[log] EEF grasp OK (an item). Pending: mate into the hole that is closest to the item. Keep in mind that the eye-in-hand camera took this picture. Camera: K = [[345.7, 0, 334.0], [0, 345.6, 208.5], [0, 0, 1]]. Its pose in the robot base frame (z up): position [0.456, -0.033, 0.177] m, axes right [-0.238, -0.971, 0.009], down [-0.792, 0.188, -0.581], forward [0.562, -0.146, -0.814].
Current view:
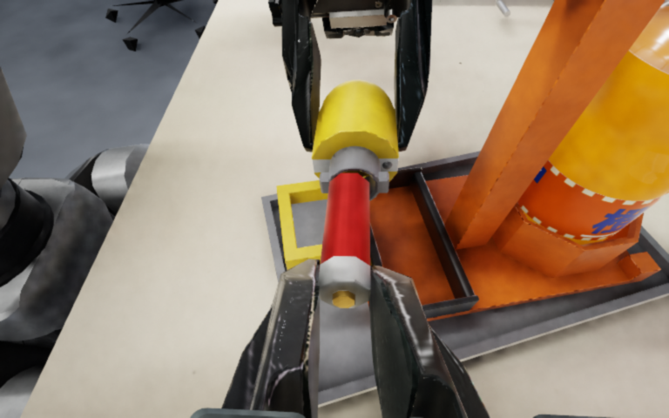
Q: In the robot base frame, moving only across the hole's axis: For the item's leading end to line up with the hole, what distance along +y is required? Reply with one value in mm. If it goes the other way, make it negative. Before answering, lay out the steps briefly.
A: Move right ≈ 1.7 mm, along [-0.30, -0.95, 0.02]
Move farther from the camera ≈ 5.0 mm, along [-0.08, 0.00, -1.00]
y: 1.7 × -0.95 + 5.0 × 0.0 = -1.6 mm
So: -1.6

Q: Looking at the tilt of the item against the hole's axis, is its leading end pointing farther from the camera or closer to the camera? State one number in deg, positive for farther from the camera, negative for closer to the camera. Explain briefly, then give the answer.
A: Leading end at (349, 186)
30 mm back along its center line: (346, 254)
If it were straight, that would be at (345, 258)
The difference has a component of 4.4 px closer to the camera
At about 1.8 px/mm, that's 4.4 / 1.8 = 2.4 mm
Its back end leans asin(2.4 / 30) = 5° that way, so its leading end points farther from the camera
So: 5

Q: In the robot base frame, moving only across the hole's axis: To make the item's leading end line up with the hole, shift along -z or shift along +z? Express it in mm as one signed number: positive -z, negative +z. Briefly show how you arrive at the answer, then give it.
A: Move right ≈ 1.7 mm, along [-0.30, -0.95, 0.02]
Move farther from the camera ≈ 5.0 mm, along [-0.08, 0.00, -1.00]
z: 1.7 × 0.02 + 5.0 × -1.0 = -5.0 mm
So: 5.0

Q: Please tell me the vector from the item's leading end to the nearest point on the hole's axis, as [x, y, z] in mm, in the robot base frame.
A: [-0.9, -1.6, -5.0]

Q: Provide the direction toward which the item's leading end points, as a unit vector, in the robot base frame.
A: [0.94, -0.30, -0.16]

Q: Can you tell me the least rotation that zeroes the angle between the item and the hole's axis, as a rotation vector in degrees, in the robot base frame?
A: [-1, -4, 0]

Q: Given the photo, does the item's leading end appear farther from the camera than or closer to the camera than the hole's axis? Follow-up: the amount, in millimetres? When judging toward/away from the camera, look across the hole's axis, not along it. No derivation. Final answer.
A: Closer, 5.0 mm

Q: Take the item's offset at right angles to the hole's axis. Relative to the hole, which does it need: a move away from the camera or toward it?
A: away

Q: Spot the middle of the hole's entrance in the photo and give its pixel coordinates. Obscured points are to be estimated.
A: (354, 187)

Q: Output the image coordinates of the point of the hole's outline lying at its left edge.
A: (331, 186)

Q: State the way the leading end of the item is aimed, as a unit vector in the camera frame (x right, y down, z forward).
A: [0.06, -0.71, 0.70]

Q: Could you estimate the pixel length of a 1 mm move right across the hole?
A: 2.7

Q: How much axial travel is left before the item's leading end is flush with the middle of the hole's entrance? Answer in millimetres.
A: 4.6 mm

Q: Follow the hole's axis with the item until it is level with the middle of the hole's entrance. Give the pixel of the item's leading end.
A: (349, 177)

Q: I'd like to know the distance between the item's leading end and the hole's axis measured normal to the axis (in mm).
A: 5.3 mm

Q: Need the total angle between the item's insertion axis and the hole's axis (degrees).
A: 5°
